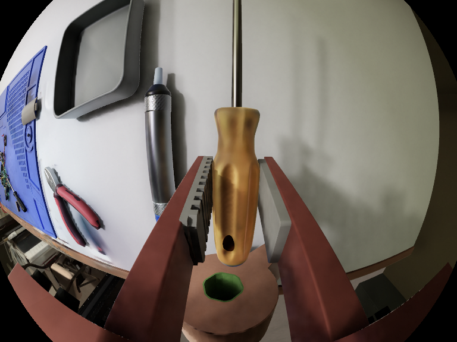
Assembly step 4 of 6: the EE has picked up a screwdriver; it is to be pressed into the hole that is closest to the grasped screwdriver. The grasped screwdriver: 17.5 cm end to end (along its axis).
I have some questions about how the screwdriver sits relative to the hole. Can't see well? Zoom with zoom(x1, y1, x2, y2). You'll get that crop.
zoom(90, 72, 360, 342)
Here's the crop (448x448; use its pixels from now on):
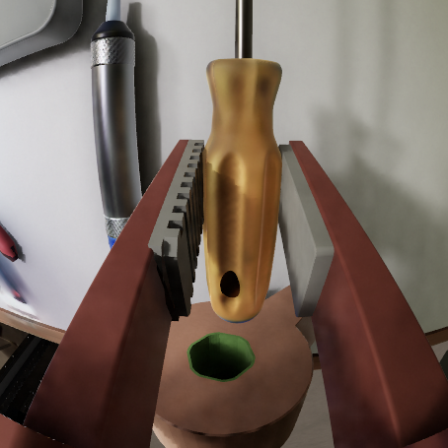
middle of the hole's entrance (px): (220,355)
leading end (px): (236,312)
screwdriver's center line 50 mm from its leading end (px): (241,168)
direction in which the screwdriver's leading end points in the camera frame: [-0.01, 0.97, 0.26]
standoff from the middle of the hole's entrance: 15.1 mm
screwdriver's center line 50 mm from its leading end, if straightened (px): (237,166)
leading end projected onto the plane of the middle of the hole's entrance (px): (236,340)

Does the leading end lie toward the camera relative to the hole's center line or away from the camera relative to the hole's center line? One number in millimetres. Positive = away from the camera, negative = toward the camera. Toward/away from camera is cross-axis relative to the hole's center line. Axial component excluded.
+7.2

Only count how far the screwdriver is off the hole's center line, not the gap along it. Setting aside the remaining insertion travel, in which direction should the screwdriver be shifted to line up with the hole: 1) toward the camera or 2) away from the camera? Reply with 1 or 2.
1

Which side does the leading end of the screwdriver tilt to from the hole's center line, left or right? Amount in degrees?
left, 1.0 deg

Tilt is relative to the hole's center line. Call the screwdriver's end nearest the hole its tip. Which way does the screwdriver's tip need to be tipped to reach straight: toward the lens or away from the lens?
Toward the lens, by 2.8°.

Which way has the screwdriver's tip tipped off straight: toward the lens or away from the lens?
Away from the lens, by 2.8°.
